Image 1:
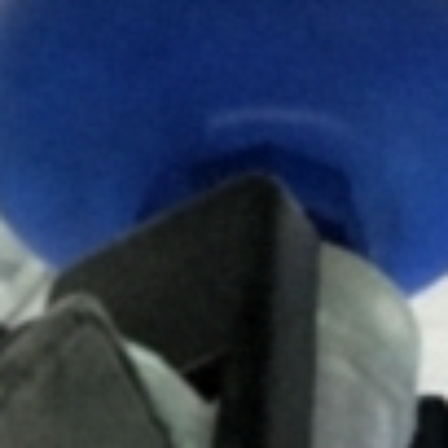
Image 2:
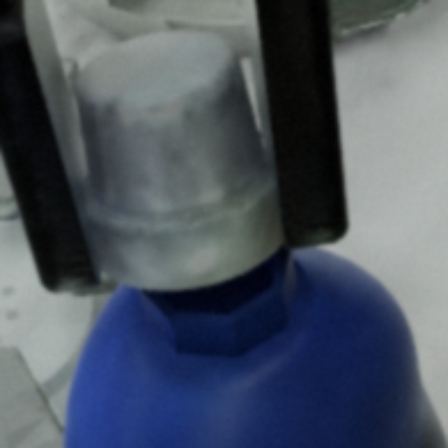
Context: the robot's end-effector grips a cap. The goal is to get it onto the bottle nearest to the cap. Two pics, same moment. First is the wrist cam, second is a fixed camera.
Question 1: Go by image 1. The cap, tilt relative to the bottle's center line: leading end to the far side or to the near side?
Near side
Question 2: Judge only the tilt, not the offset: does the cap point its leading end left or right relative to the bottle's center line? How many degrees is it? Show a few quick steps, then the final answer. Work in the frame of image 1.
Leading end at (276, 334)
10 mm back along its center line: (262, 426)
If it were straight, that would be at (289, 413)
The difference has a component of 27.9 px left
At about 12.65 px/mm, that's 27.9 / 12.65 = 2.2 mm
Its tail end leans asin(2.2 / 10) = 13° that way, so its leading end points right
Answer: 13° right
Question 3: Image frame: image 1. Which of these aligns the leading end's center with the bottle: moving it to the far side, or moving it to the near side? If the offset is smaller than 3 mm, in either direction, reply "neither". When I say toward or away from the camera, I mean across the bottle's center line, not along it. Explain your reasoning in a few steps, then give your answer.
Image 1: leading end at (276, 334), bottle at (266, 280)
Image 2: leading end at (191, 235), bottle at (213, 263)
Let g be the gap along the axis, d the offset away from image 1's camera, and s the offset to the right in image 1
s ≈ 0.2 mm
In image 1 it looks 4.6 mm out along the axis: 0.61 g + 0.79 d = 4.6
In image 2 it looks -1.9 mm across the axis (right is positive): -0.89 d - 0.45 s = -1.9
Solving: g = 4.9 mm, d = 2.0 mm
Answer: neither
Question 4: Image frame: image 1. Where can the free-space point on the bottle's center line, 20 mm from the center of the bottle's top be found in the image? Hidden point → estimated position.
(290, 438)
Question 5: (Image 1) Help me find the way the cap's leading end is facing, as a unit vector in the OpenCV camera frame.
[0.05, -0.60, 0.80]
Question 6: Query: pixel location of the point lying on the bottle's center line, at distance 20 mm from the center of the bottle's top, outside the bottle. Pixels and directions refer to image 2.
(188, 147)
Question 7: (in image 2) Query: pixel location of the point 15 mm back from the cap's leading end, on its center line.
(168, 129)
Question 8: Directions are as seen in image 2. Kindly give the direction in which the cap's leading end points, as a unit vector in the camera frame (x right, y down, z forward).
[0.23, 0.85, 0.48]
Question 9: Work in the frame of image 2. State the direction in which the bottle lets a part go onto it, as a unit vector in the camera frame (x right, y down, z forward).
[0.22, 0.70, 0.68]
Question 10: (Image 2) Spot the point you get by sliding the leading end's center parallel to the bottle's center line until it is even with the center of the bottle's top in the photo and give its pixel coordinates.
(197, 262)
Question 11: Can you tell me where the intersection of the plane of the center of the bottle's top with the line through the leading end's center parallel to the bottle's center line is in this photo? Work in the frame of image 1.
(270, 298)
